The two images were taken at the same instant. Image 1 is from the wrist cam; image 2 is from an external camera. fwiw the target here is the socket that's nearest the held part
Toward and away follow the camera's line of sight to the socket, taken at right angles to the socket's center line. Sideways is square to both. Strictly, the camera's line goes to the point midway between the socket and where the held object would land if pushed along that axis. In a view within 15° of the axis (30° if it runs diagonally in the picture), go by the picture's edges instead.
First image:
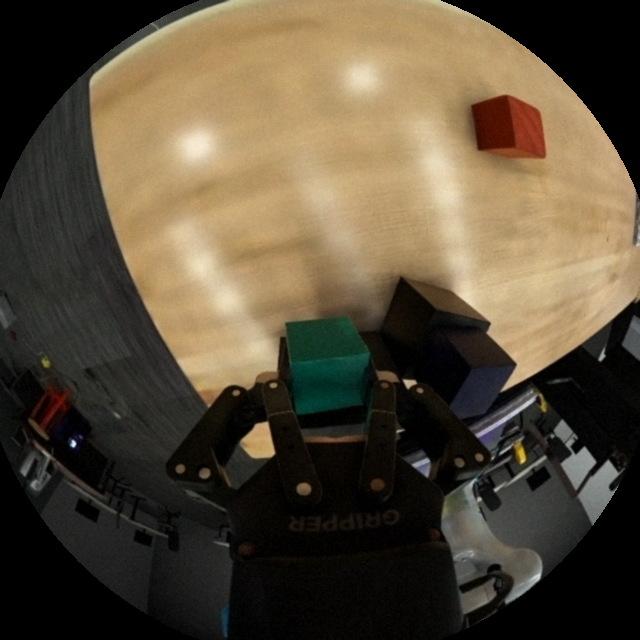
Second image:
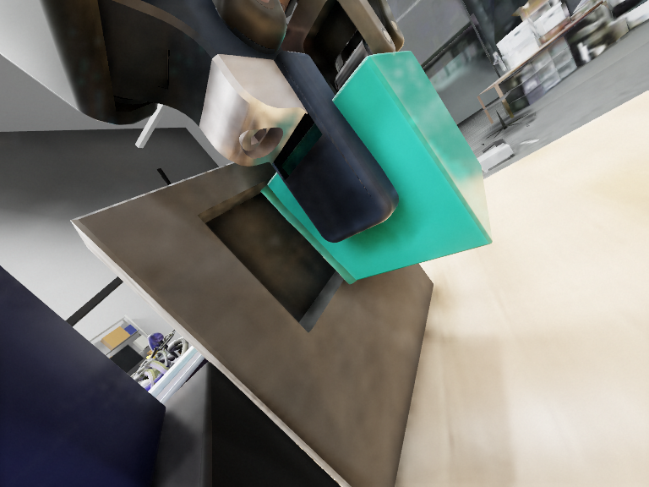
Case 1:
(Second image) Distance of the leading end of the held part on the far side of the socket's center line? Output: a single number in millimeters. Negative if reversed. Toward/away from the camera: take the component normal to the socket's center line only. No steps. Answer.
19.8
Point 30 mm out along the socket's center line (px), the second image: (367, 191)
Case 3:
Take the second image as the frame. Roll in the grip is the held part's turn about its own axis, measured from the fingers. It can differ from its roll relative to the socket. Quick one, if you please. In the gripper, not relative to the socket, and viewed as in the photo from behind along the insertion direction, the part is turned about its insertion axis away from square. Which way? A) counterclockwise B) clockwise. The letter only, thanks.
A
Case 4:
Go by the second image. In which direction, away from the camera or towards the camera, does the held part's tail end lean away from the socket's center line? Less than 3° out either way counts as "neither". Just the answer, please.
neither
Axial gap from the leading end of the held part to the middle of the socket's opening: 1.7 mm
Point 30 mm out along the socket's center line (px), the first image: (353, 356)
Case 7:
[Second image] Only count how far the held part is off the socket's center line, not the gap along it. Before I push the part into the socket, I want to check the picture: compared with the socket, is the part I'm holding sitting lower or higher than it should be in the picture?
higher
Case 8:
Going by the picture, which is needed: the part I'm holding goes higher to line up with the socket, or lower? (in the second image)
lower
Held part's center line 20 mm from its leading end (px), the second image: (369, 183)
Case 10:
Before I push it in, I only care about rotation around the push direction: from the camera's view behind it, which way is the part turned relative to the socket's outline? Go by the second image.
Counterclockwise
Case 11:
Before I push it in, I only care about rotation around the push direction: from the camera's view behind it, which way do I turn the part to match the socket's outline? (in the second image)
Clockwise
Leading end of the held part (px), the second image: (332, 209)
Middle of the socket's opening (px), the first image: (350, 387)
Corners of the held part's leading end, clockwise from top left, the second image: (258, 194), (321, 148), (378, 218), (346, 285)
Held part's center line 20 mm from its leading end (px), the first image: (324, 368)
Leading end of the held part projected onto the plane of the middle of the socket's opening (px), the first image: (324, 390)
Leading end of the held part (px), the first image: (324, 388)
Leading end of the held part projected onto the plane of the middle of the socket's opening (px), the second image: (329, 211)
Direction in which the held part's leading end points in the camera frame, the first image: [0.01, 0.87, 0.49]
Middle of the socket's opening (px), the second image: (303, 235)
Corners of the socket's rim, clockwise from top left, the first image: (316, 370), (373, 365), (390, 407), (321, 415)
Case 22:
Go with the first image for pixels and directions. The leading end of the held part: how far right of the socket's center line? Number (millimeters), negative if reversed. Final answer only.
-19.6
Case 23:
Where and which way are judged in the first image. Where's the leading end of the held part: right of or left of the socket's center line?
Left
